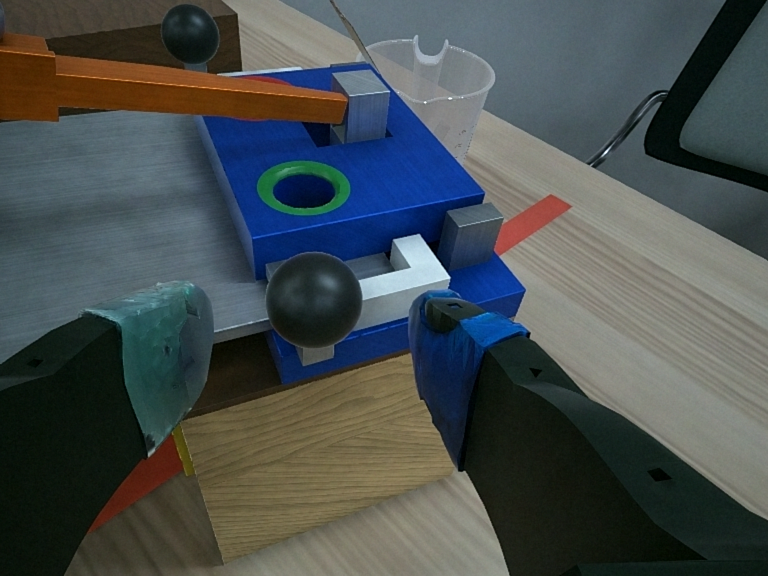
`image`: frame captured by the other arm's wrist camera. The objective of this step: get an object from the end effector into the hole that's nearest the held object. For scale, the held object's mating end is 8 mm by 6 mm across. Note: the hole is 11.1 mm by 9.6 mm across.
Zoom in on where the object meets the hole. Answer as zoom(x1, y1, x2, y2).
zoom(290, 20, 420, 150)
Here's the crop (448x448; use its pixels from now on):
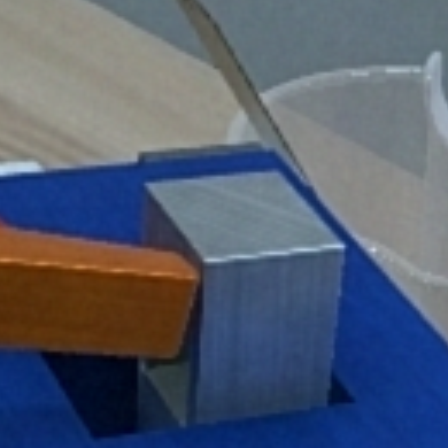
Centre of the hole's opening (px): x=170, y=340
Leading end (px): x=181, y=306
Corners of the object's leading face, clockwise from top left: x=179, y=252, x=205, y=277, x=182, y=360, x=157, y=334
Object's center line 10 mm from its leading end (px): x=83, y=298
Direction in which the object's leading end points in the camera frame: [0.82, -0.11, 0.56]
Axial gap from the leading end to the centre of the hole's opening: 1.8 mm
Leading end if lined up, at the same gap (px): x=152, y=342
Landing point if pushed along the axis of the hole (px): x=199, y=304
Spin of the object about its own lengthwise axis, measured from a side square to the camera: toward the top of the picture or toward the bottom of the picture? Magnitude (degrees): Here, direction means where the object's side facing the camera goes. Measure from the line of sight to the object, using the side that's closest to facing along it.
Down, 24 degrees
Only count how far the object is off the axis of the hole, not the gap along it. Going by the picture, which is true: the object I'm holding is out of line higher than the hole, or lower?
higher
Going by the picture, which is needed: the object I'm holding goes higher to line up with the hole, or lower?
lower
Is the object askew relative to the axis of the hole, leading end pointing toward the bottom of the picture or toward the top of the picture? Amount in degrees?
Down, 9 degrees
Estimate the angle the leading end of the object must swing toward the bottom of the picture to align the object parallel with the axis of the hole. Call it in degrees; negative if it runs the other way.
-9
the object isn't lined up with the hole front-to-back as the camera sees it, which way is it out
forward, toward the camera
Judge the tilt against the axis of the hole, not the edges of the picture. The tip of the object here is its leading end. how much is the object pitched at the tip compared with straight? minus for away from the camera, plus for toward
-12°
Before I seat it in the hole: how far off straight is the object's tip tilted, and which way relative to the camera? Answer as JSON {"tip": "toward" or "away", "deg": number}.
{"tip": "away", "deg": 12}
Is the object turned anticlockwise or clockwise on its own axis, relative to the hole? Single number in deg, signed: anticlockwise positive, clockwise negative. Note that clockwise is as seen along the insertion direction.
+1
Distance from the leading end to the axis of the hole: 10.0 mm
